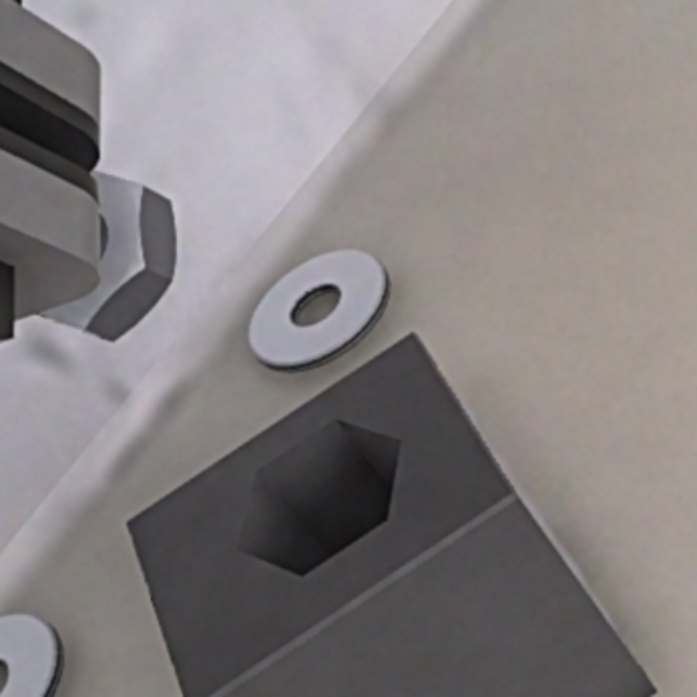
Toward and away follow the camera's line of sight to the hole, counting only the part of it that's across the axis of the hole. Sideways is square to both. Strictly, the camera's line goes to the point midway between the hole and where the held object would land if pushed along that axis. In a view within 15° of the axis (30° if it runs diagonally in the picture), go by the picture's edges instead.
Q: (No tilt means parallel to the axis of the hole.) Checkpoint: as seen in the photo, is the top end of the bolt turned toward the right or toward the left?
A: left
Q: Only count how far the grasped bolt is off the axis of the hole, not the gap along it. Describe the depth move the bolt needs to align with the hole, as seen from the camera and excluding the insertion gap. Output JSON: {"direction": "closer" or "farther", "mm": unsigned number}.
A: {"direction": "closer", "mm": 2}
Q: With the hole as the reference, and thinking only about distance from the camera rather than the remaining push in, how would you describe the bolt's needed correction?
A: Closer to the camera
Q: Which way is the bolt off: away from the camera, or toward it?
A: away
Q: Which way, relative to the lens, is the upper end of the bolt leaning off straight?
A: Toward the lens
